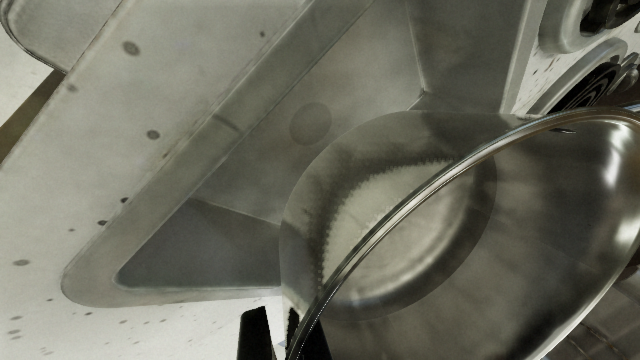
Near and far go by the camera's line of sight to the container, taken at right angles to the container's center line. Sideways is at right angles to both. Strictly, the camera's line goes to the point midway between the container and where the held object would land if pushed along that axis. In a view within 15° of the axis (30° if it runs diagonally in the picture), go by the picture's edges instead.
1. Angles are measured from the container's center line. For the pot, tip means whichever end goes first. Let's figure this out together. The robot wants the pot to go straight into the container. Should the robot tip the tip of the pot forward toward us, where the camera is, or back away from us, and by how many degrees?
Forward toward us, 24 degrees.

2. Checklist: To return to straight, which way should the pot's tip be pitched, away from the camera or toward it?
The tip should be pitched 24° toward the camera.

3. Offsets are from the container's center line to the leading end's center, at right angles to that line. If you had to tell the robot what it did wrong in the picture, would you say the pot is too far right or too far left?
I'd say it's too far left.

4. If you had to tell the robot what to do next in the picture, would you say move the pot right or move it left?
I'd say move it right.
